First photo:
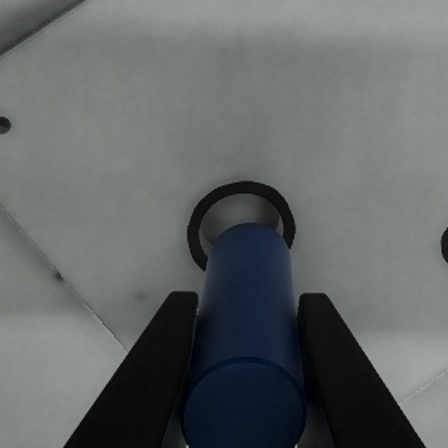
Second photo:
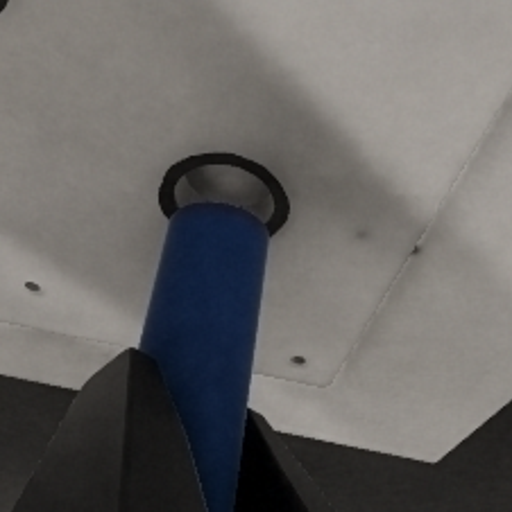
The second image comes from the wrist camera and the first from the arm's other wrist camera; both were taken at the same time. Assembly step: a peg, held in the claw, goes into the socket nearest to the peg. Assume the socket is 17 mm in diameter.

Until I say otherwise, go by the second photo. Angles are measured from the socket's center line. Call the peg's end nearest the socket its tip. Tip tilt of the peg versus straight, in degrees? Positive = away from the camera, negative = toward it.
-6°

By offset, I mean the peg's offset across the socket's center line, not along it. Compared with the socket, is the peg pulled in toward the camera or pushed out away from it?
Pulled in

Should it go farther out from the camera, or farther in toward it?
Farther out from the camera, 2 mm.

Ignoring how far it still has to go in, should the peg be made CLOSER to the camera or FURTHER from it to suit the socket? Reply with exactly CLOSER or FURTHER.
FURTHER
